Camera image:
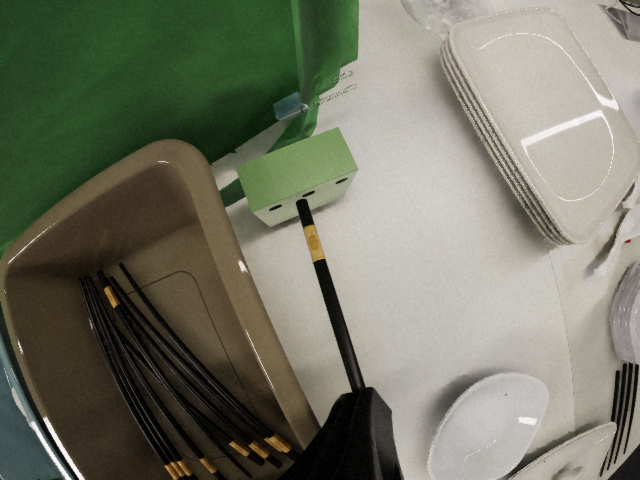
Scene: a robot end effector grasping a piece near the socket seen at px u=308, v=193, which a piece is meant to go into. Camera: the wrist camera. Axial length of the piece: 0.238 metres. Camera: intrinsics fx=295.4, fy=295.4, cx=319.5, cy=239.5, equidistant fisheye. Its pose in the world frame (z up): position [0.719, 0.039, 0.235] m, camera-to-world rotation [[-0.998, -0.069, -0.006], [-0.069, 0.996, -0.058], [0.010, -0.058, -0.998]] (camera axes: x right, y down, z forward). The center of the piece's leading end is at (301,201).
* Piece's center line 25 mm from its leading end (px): (313,240)
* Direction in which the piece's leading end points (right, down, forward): [-0.28, -0.89, 0.36]
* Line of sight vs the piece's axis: 60°
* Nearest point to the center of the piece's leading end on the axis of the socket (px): (311,200)
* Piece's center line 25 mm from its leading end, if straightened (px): (318,242)
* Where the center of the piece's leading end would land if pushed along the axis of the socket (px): (298,194)

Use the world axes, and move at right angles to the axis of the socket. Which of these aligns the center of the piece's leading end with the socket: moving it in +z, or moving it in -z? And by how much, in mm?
Unclear from this view: probably between 17.0 mm -z and 5.0 mm -z. I'd look again from closer, or from another side.

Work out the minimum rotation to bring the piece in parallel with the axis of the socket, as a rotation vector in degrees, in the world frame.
[-16, -8, 6]

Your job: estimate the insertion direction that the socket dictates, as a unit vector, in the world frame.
[0.45, -0.89, 0.00]

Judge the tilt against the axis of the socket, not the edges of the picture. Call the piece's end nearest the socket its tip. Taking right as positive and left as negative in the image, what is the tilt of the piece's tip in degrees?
5°

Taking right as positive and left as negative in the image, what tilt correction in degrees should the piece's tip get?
-5°

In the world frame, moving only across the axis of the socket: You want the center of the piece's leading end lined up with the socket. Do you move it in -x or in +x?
-x

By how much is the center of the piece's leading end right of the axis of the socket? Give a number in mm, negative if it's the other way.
-5.7

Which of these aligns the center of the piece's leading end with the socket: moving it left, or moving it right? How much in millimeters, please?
5.7 mm right

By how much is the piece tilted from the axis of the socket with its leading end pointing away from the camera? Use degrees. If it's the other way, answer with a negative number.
19

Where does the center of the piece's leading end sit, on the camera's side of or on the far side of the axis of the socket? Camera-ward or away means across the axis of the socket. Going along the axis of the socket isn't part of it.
Camera's side

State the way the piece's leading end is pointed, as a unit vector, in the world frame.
[0.34, -0.89, -0.32]
